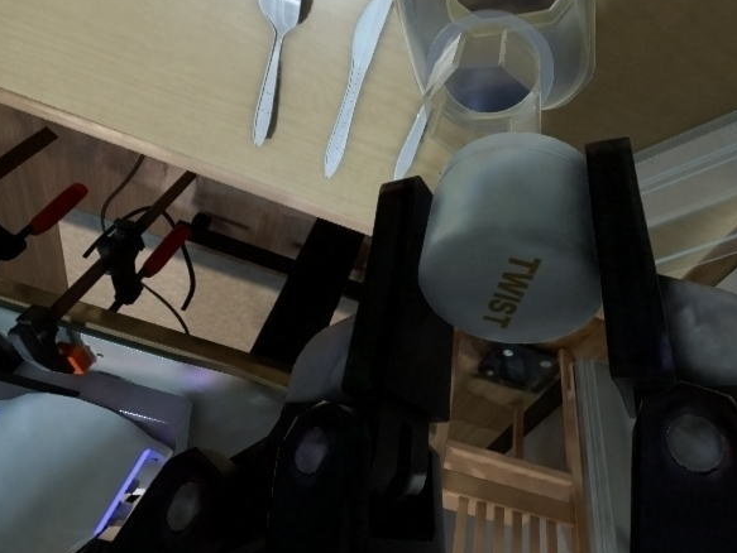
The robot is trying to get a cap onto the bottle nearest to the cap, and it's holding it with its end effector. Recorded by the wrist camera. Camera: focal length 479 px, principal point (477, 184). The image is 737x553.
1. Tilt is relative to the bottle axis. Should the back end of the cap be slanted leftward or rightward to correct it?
It should be slanted rightward.
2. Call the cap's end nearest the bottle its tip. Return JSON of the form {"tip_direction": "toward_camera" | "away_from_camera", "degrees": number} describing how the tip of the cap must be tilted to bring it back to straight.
{"tip_direction": "away_from_camera", "degrees": 3}
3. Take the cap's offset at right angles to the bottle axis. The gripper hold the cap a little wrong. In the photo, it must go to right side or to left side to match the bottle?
Left side
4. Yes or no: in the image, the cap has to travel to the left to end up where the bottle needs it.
Yes
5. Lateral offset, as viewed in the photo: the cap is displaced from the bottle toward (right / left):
Right
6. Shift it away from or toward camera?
Toward
